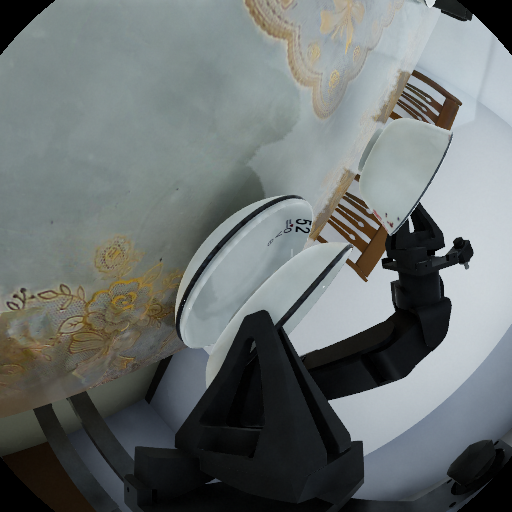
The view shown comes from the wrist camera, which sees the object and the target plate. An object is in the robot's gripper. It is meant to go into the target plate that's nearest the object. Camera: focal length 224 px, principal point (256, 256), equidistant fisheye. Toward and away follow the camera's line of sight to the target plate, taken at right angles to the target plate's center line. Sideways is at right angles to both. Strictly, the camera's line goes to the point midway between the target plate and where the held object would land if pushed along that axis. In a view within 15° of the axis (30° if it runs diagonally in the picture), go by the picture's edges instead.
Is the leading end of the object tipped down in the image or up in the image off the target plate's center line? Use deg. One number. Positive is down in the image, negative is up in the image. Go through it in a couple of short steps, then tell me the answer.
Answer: Leading end at (259, 304)
30 mm back along its center line: (284, 325)
If it were straight, that would be at (284, 325)
The difference has a component of 0.2 px down in the image
At about 1.13 px/mm, that's 0.2 / 1.13 = 0.2 mm
Its back end leans asin(0.2 / 30) = 0° that way
=> 0
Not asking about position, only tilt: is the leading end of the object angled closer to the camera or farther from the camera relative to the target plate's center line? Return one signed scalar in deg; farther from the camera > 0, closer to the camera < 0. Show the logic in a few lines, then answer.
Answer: If it were straight, the object would be seen about 77° from end-on
It's seen about 78° from end-on
Its back end leans 78 - 77 = 1° farther from the camera, so its leading end points closer to the camera
=> -1
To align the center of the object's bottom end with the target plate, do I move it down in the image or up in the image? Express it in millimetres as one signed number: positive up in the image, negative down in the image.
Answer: 14.8
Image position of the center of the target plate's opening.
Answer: (257, 281)
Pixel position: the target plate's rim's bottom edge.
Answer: (200, 346)
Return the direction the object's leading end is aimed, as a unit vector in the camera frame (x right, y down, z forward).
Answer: [-0.72, -0.59, 0.36]
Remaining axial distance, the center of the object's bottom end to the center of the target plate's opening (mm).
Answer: 18.5 mm
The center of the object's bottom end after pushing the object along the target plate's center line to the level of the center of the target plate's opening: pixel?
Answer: (245, 291)
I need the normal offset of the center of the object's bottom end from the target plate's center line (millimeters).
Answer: 18.1
